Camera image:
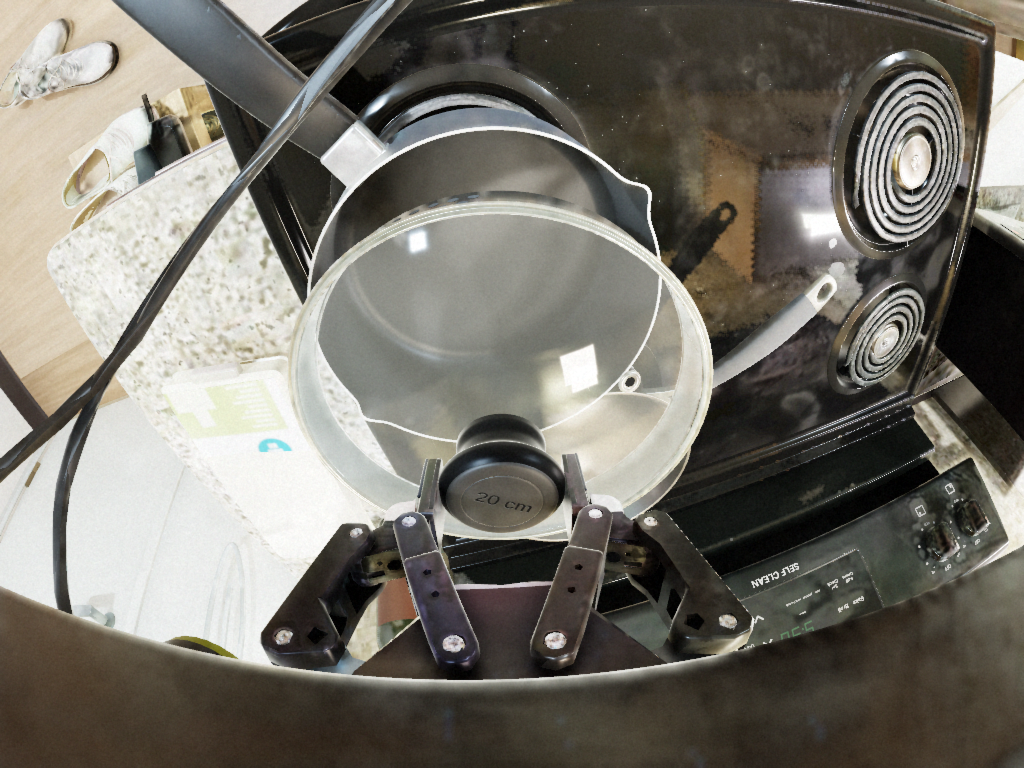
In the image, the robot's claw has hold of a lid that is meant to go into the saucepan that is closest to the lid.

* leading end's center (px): (499, 378)
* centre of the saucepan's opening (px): (491, 313)
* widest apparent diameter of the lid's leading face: 369 px
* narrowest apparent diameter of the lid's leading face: 308 px
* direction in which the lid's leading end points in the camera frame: [-0.03, -0.60, 0.80]
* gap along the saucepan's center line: 37.2 mm
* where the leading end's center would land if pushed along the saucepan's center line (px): (490, 338)

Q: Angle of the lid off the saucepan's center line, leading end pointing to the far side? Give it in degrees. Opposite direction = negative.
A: 4

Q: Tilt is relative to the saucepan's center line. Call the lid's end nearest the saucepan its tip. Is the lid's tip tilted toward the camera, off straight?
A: No.

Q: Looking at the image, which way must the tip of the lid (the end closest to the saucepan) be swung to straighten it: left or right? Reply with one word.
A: left

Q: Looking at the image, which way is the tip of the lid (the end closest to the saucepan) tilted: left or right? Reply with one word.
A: right

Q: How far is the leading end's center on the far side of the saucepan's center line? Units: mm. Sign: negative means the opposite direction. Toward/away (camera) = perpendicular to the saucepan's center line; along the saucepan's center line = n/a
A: 16.9
